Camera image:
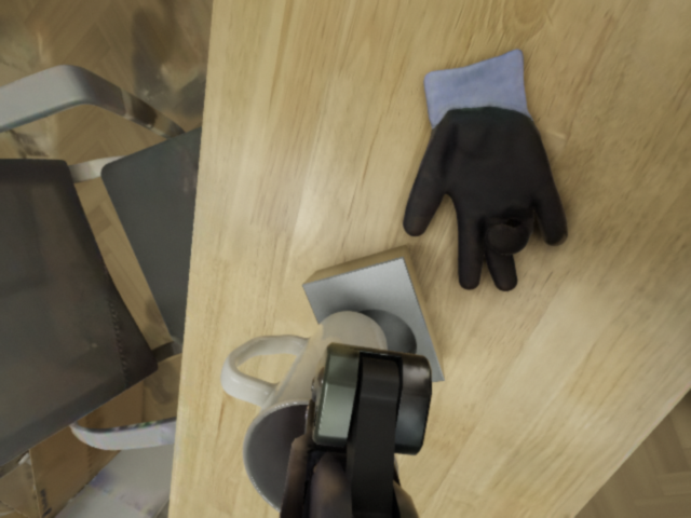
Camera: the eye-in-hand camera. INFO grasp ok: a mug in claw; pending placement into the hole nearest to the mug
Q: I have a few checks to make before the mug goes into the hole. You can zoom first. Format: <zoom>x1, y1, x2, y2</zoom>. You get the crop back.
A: <zoom>230, 250, 440, 460</zoom>
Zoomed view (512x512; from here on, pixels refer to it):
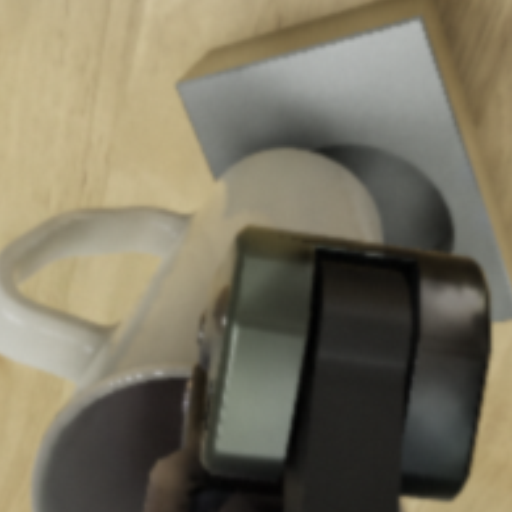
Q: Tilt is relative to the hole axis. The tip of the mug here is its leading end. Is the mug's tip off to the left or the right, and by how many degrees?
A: The left, 5°
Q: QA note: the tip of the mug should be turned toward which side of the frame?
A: Right
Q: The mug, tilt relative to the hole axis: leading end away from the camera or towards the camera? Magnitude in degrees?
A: 5° away
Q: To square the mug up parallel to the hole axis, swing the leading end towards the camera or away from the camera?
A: towards
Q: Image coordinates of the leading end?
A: x=292, y=229
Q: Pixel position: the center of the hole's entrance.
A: x=358, y=229
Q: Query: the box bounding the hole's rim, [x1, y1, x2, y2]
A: [268, 144, 454, 309]
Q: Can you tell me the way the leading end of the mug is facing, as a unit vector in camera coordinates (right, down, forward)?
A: [0.15, -0.24, 0.96]
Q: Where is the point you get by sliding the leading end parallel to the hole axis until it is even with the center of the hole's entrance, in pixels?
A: x=298, y=214
